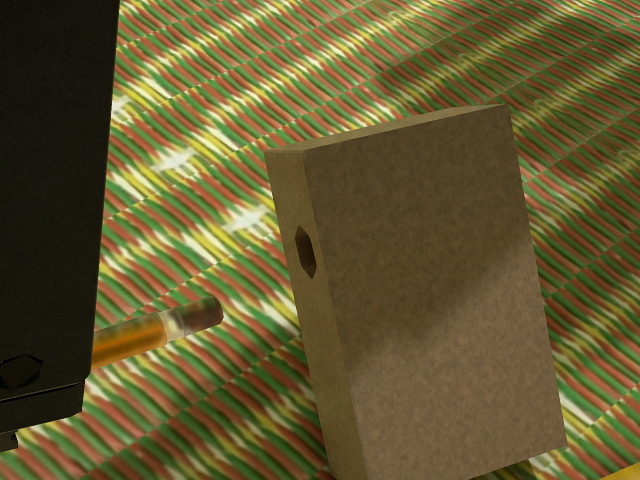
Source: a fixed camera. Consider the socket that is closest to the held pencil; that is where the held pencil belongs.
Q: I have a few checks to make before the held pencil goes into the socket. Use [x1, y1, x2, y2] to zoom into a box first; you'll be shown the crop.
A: [60, 130, 350, 420]
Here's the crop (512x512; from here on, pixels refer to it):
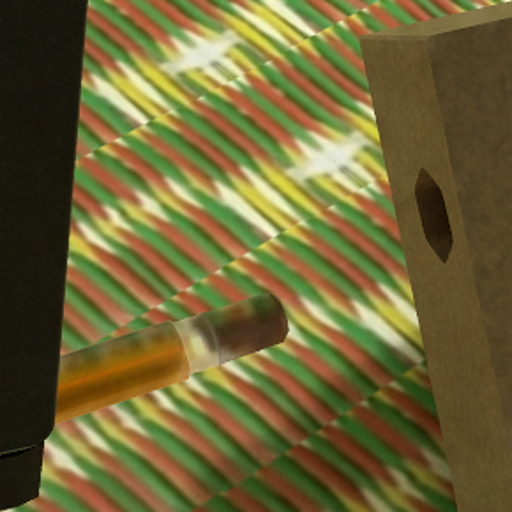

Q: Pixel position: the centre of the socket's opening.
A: [433, 215]

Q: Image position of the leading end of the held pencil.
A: [281, 315]

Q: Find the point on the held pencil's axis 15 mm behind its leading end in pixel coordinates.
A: [172, 351]

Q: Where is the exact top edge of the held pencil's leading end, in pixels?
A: [273, 290]

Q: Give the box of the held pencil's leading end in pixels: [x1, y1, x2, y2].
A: [271, 290, 291, 340]

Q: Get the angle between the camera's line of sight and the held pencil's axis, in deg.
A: 77

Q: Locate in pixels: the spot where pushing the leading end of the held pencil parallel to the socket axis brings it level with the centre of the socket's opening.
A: [447, 270]

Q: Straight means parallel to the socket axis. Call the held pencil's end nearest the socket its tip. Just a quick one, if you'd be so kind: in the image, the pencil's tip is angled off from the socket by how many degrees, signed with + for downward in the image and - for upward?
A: -3°

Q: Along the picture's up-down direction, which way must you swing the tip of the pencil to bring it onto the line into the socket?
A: Downward
